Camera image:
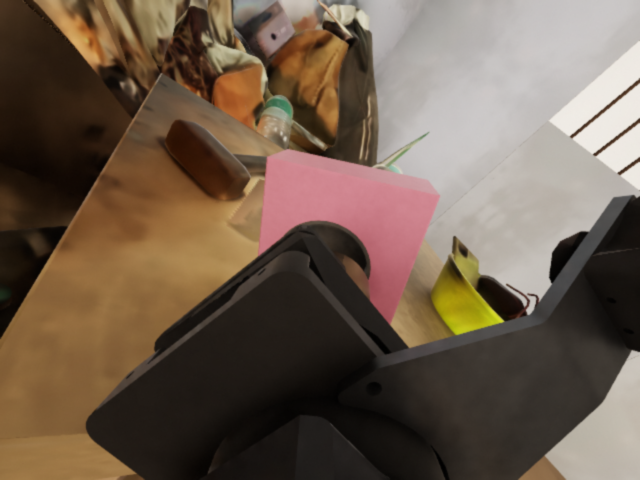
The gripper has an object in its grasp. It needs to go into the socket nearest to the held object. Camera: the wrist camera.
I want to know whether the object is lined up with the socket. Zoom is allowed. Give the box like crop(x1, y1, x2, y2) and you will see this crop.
crop(240, 190, 440, 390)
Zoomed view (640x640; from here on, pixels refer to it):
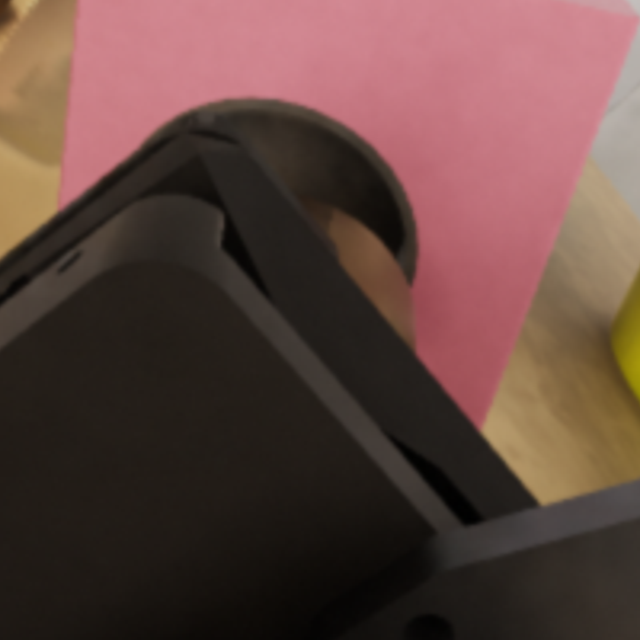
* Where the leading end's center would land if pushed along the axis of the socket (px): [280, 288]
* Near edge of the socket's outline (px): [301, 117]
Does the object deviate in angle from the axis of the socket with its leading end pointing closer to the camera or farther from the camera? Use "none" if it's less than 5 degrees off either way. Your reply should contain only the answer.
none
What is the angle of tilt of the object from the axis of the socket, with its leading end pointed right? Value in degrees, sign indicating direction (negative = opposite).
-1
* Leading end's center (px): [271, 317]
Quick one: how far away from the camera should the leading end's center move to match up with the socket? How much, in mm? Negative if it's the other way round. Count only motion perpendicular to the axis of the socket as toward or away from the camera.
-9
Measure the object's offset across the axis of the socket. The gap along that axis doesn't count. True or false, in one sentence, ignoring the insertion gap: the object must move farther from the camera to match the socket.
False, it must not move farther from the camera.
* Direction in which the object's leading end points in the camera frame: [0.17, -0.40, 0.90]
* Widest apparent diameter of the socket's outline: 286 px
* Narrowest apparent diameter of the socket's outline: 245 px
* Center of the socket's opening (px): [261, 243]
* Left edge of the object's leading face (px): [136, 272]
